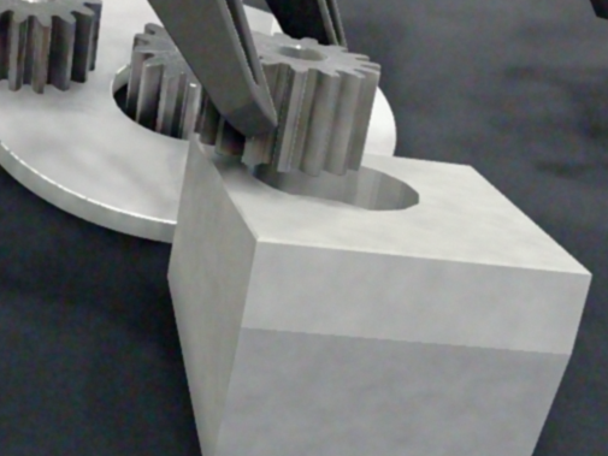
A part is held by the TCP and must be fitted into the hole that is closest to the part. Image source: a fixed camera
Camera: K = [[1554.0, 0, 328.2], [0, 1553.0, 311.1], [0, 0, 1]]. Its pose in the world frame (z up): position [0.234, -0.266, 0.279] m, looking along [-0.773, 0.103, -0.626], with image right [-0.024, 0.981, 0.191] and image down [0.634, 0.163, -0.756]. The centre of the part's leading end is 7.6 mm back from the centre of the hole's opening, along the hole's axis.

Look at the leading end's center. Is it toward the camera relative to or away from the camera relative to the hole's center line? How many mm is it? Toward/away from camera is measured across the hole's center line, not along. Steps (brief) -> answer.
Leading end at (279, 149), hole at (333, 181)
Gap along the axis ≈ 7.6 mm
Pushed straight in, it lands at (274, 178)
Its miss has a component of 8.2 px toward the camera
Scale that way ≈ 1.03 px/mm
Offset = 8.2 / 1.03 = 8.0 mm
=> toward, 8.0 mm

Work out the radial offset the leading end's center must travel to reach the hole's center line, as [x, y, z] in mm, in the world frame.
[-6.5, 15.7, -2.2]

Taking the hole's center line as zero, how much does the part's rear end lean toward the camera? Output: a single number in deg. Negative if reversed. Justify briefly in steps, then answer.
If it were straight, the part would be seen about 76° from end-on
It's seen about 75° from end-on
Its rear end leans 76 - 75 = 1° toward the camera, so its leading end points away from the camera
=> 1

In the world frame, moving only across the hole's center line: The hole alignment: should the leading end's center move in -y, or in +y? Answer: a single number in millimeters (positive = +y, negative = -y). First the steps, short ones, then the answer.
Move right ≈ 15.1 mm, along [0.07, 1.00, 0.02]
Move away from the camera ≈ 8.0 mm, along [-0.94, 0.08, -0.33]
y: 15.1 × 1.0 + 8.0 × 0.08 = 15.7 mm
=> 15.7

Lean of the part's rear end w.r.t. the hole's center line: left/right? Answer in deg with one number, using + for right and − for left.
0

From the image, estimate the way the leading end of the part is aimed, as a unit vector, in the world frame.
[0.32, 0.00, -0.95]

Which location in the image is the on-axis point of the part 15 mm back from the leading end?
(290, 91)

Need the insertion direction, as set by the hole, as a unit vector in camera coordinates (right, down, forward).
[-0.19, 0.92, 0.34]

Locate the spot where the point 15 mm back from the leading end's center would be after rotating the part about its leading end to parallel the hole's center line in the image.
(290, 91)
